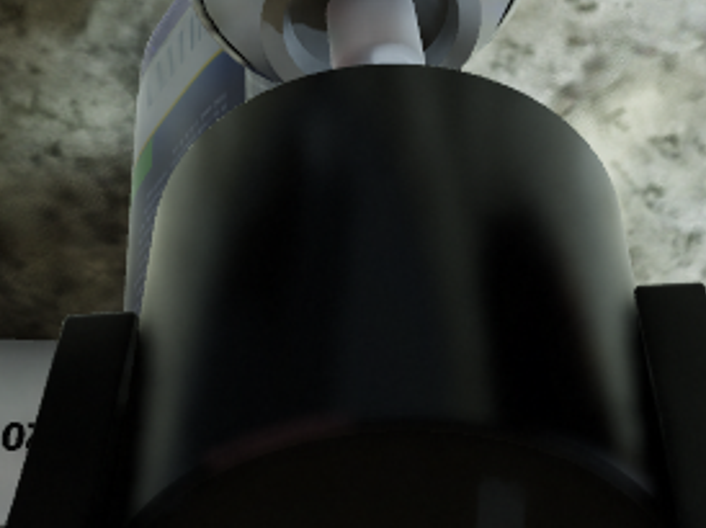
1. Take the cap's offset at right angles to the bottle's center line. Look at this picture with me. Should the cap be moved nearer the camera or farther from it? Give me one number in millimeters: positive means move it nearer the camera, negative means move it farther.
-0.7 mm

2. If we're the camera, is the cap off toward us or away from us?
toward us

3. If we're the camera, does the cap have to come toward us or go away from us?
away from us

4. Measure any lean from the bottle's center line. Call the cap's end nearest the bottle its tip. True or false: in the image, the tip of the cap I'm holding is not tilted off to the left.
True

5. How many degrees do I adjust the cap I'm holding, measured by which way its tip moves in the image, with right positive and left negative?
-5°

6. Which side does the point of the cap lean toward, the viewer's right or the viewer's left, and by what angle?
The viewer's right, 5°

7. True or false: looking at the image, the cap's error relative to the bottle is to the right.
False

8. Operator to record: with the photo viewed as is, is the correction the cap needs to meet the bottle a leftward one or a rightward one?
Rightward

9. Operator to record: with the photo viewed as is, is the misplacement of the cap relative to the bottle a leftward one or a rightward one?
Leftward
